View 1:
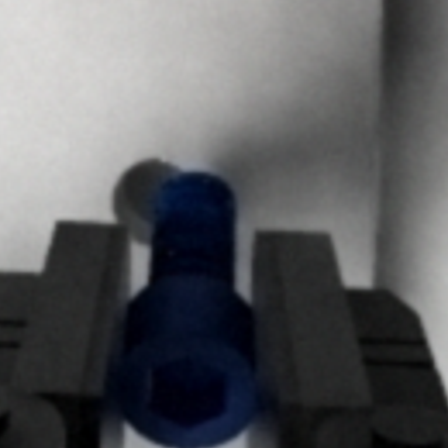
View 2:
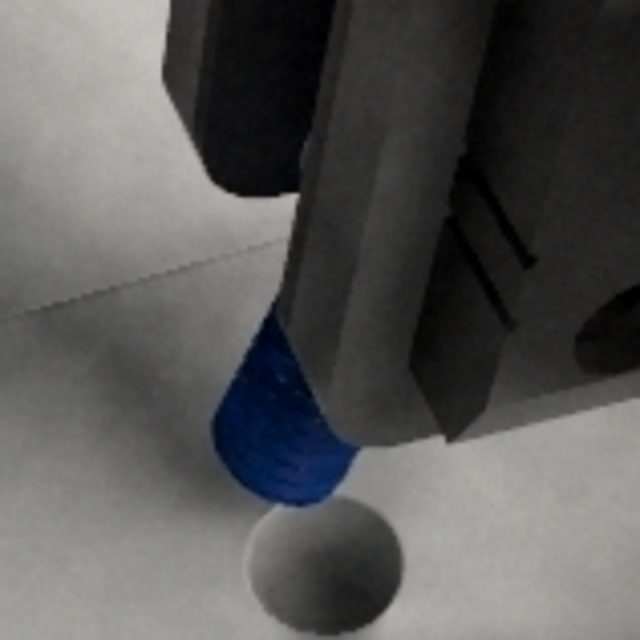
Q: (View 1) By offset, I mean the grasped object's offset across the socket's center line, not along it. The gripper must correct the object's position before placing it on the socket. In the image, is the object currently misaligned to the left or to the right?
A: To the right
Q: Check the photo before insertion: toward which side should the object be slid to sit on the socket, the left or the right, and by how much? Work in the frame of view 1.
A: The left, 4.5 mm
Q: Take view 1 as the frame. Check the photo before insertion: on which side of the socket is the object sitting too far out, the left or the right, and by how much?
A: The right, 4.5 mm
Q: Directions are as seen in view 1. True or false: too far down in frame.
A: False
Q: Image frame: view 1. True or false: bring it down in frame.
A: True
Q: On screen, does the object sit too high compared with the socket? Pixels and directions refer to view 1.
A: Yes
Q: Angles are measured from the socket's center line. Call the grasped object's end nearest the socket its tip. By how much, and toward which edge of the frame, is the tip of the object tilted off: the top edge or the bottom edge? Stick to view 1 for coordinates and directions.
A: 21° toward the top edge
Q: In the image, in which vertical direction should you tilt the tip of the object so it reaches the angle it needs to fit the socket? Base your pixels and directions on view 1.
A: Down
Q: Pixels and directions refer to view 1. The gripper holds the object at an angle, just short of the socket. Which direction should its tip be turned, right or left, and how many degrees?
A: Right, 2 degrees
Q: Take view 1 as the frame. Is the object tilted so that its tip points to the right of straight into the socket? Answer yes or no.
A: no
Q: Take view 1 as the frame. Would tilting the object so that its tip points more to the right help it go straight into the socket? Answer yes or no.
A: yes
